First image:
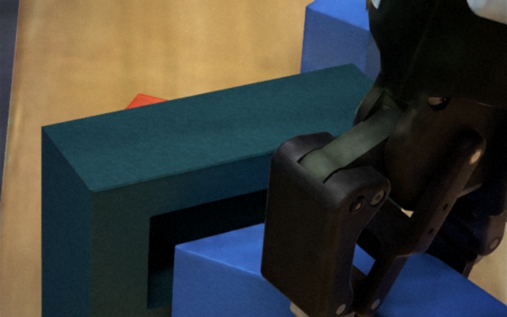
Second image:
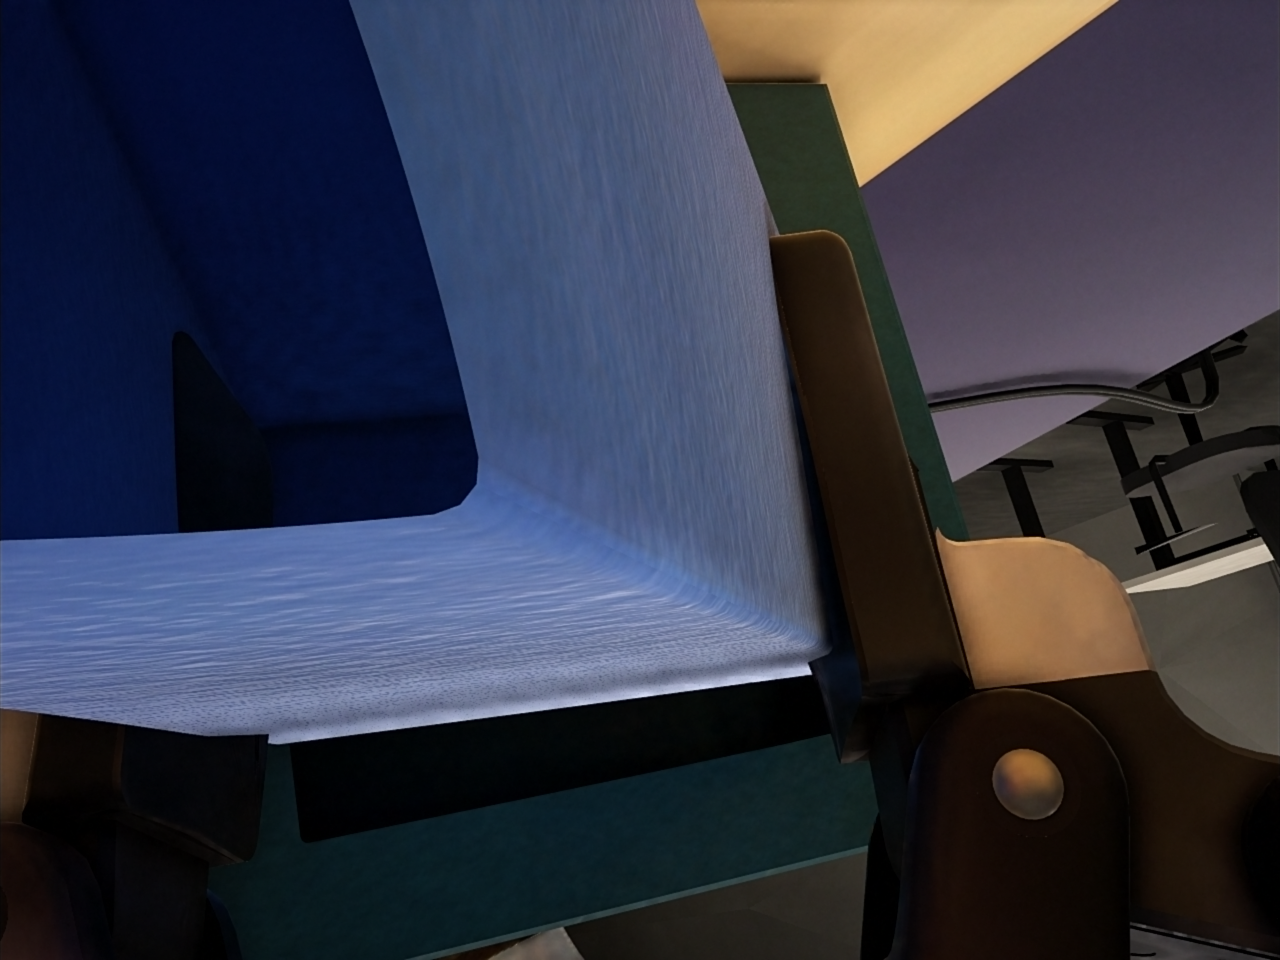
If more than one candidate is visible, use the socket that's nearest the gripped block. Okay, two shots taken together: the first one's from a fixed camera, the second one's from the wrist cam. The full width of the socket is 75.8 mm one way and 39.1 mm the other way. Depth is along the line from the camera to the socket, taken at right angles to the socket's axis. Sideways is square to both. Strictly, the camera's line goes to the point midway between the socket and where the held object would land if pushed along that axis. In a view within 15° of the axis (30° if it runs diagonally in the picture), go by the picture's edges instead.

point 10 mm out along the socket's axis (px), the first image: (261, 255)
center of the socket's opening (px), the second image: (589, 624)
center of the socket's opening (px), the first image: (247, 239)
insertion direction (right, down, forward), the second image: [-0.27, 0.35, 0.90]
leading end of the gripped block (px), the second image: (576, 551)
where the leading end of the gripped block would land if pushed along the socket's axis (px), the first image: (252, 256)
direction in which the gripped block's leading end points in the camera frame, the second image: [-0.20, 0.24, 0.95]
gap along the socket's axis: 8.2 mm
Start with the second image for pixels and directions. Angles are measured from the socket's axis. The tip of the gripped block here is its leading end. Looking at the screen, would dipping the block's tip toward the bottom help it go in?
Yes
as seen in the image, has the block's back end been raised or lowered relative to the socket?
it's been lowered.
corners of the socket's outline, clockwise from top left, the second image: (261, 516), (814, 451), (889, 722), (301, 845)
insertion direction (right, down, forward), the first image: [-0.46, -0.50, 0.74]
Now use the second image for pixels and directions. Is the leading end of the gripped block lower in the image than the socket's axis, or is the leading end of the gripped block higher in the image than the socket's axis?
higher
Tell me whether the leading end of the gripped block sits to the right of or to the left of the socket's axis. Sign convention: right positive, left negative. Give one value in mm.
-3.8
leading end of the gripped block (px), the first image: (262, 268)
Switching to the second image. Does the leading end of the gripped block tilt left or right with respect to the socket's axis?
right
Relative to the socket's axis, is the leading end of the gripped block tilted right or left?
right
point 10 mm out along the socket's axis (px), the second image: (608, 604)
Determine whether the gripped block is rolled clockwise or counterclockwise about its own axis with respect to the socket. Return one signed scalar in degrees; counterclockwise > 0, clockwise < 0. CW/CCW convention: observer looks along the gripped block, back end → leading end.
-3
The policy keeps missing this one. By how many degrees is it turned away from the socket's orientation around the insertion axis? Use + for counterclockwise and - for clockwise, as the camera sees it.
-3°
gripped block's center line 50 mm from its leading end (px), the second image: (664, 440)
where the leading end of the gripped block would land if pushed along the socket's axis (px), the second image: (562, 569)
